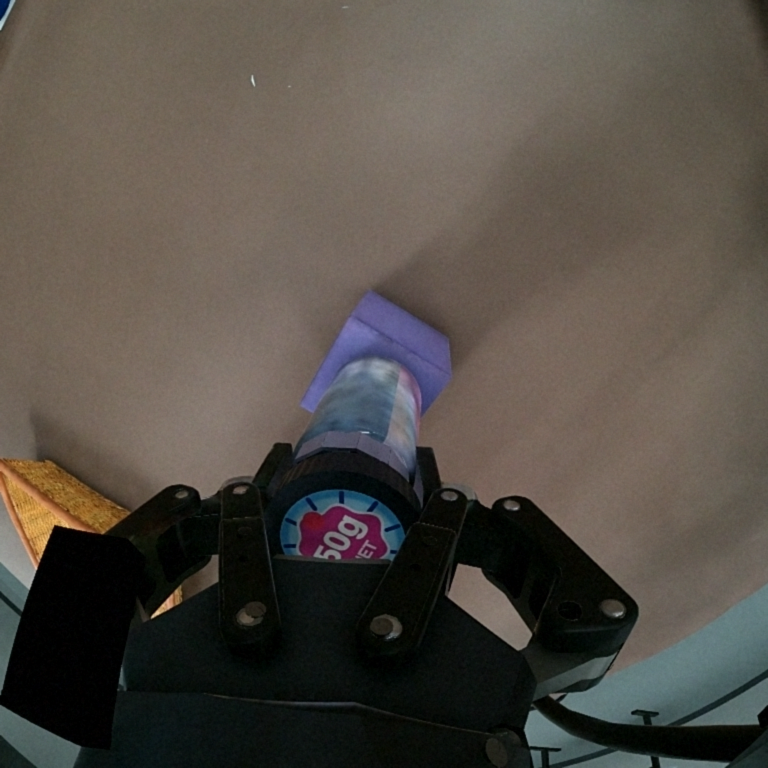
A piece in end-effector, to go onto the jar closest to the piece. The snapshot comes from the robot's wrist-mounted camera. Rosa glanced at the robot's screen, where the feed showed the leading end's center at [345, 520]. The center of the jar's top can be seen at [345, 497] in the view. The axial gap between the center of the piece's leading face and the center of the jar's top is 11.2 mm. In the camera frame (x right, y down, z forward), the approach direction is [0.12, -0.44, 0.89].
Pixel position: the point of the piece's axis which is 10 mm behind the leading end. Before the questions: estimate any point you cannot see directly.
[342, 537]

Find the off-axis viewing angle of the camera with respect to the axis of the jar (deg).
44

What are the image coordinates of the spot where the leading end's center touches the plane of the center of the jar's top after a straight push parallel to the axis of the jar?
[351, 499]

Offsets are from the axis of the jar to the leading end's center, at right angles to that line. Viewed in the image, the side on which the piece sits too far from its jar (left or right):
Right

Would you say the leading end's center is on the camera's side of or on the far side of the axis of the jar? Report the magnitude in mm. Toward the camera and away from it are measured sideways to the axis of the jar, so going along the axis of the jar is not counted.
0.0 mm

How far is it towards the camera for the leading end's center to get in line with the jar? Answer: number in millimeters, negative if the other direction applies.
0.0

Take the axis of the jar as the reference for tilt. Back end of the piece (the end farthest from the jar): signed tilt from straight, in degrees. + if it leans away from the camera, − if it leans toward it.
-14°

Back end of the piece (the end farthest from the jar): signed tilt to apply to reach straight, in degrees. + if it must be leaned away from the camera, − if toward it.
14°

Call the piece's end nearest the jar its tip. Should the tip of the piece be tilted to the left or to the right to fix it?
The tip should be tilted to the right.

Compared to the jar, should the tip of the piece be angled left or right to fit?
Right.
